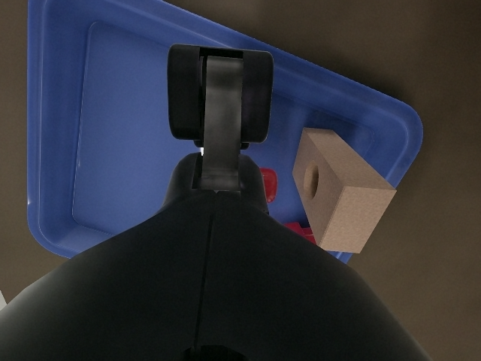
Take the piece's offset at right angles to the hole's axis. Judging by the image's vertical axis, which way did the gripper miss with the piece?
Down
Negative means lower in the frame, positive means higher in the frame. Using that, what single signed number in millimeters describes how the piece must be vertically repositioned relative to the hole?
+6.7 mm
